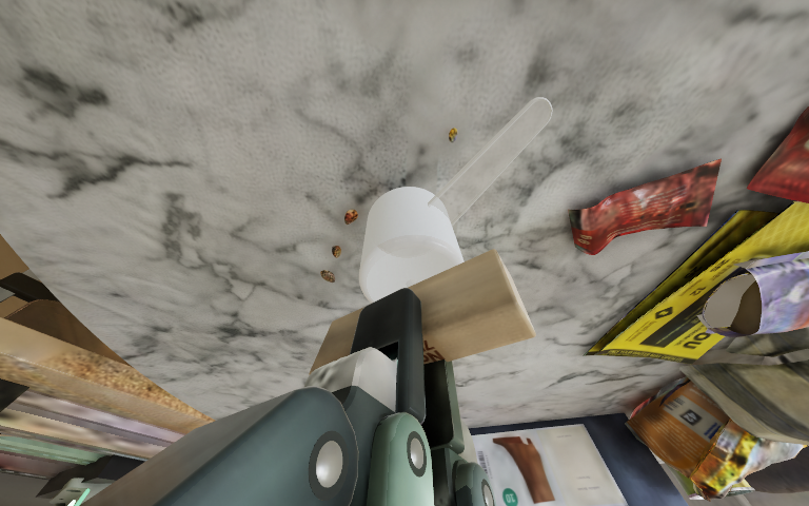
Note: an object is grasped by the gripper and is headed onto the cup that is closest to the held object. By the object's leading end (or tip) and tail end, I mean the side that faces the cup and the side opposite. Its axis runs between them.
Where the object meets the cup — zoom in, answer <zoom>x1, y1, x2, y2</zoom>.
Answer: <zoom>250, 110, 560, 420</zoom>
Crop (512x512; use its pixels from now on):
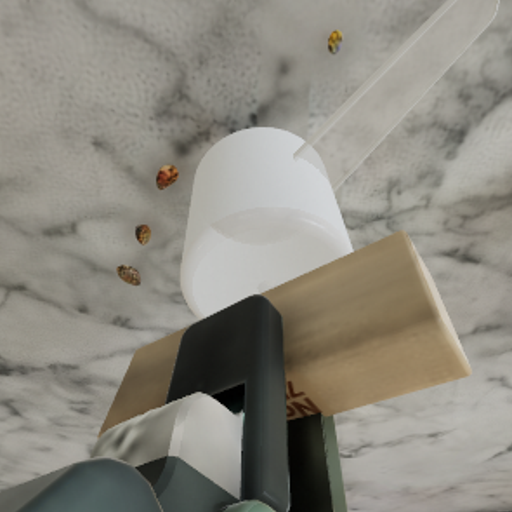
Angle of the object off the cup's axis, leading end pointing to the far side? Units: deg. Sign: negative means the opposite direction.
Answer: 4
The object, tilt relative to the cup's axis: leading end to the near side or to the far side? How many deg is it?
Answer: 4° to the far side
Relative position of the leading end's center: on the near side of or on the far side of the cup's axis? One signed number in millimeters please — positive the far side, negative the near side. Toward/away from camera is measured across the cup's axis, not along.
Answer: 2.9
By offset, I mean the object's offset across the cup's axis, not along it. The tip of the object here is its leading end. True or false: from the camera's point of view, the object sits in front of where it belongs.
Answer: False
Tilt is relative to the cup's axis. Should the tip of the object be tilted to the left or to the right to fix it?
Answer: The tip should be tilted to the left.
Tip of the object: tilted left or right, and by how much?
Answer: Right by 7°
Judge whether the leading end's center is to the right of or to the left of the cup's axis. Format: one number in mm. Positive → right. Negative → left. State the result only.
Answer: -1.3
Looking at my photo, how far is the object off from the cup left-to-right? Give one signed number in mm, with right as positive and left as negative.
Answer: -1.3 mm
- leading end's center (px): [265, 317]
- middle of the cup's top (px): [269, 290]
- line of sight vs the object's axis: 45°
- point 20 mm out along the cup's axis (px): [274, 358]
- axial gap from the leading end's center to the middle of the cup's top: 6.1 mm
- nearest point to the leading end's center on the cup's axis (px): [270, 308]
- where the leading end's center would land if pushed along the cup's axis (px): [264, 298]
